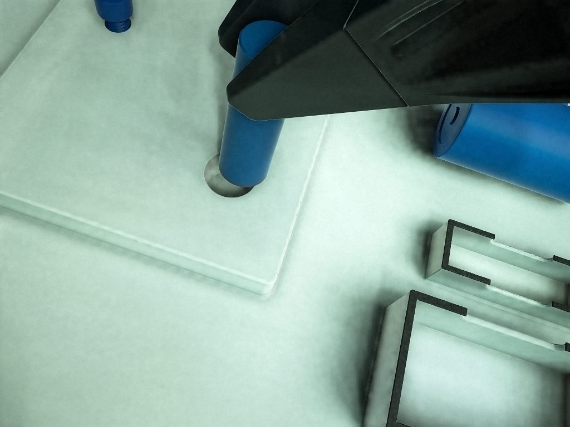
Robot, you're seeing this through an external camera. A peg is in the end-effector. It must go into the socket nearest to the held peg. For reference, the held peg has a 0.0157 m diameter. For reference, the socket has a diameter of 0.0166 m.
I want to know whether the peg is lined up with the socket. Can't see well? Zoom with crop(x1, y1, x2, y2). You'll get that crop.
crop(190, 110, 310, 230)
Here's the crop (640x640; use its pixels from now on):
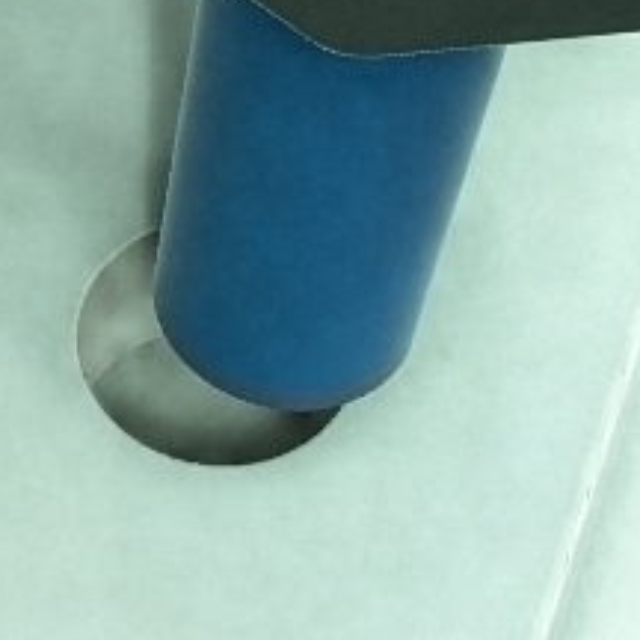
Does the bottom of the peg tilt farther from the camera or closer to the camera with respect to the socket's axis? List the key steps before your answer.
Bottom at [285, 303]
20 mm back along its center line: [338, 82]
If it were straight, that would be at [318, 108]
The difference has a component of 29.6 px farther from the camera
At about 15.79 px/mm, that's 29.6 / 15.79 = 1.9 mm
Its top leans asin(1.9 / 20) = 5° that way, so its bottom points closer to the camera
So: Closer
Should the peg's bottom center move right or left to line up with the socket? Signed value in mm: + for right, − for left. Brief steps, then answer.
Bottom at [285, 303], socket at [219, 339]
Gap along the axis ≈ 4.4 mm
Pushed straight in, it lands at [279, 340]
Its miss has a component of 59.5 px right
Scale that way ≈ 16.62 px/mm
Offset = 59.5 / 16.62 = 3.6 mm
So: -3.6
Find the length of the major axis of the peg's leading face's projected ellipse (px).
267 px
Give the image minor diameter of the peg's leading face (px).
213 px
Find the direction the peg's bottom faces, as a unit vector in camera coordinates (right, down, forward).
[-0.21, 0.50, 0.84]
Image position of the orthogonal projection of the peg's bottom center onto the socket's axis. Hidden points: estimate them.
[223, 302]
